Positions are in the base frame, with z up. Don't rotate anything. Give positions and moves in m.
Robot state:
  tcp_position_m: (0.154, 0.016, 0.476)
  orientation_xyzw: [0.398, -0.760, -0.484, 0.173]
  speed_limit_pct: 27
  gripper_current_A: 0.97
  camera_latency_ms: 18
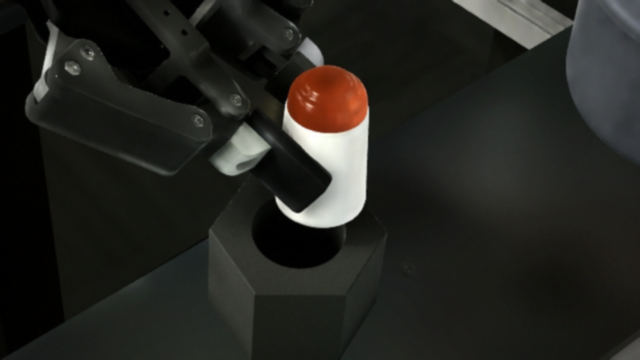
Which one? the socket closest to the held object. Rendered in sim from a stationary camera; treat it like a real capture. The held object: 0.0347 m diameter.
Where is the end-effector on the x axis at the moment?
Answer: 0.154 m
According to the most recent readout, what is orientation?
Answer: [0.398, -0.760, -0.484, 0.173]
